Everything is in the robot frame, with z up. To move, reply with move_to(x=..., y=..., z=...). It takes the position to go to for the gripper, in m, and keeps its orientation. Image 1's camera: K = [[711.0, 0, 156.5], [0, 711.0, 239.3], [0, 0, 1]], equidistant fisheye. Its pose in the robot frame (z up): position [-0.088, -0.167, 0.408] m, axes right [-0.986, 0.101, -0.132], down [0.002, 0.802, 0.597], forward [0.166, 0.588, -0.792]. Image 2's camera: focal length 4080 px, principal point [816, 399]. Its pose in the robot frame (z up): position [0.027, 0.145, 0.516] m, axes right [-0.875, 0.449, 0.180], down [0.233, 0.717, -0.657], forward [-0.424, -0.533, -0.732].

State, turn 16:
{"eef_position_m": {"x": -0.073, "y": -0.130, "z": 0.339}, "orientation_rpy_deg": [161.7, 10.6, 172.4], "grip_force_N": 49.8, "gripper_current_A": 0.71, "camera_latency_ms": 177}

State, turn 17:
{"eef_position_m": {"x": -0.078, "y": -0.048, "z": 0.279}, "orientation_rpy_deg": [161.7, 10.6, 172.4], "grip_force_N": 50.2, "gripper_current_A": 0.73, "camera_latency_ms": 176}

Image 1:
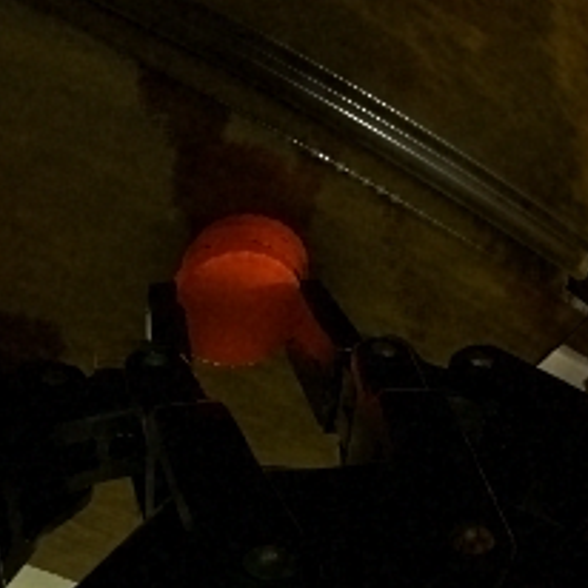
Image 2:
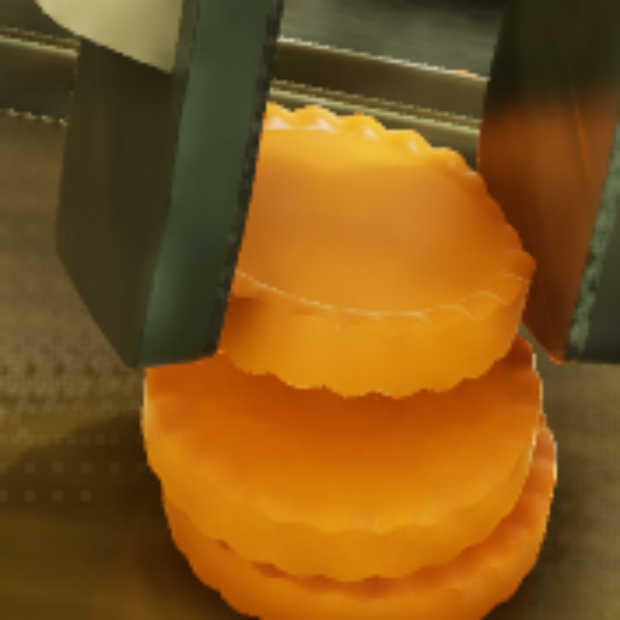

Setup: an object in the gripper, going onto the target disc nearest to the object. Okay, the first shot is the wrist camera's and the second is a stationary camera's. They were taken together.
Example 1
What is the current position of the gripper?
{"x": -0.078, "y": -0.048, "z": 0.279}
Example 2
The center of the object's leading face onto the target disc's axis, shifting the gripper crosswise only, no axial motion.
move_to(x=-0.079, y=-0.044, z=0.279)
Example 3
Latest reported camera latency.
176 ms
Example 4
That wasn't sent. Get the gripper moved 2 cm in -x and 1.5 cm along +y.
move_to(x=-0.098, y=-0.033, z=0.279)
